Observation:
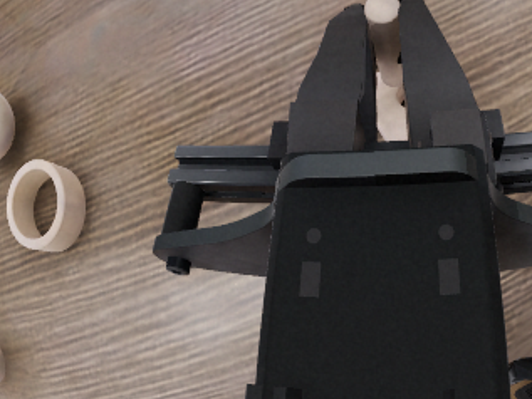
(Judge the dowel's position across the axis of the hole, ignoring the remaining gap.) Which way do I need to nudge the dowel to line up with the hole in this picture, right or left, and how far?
Right, 5 mm
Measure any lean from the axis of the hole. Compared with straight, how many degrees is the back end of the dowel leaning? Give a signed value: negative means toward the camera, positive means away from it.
-2.1°
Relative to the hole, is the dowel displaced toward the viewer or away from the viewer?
Away from the viewer
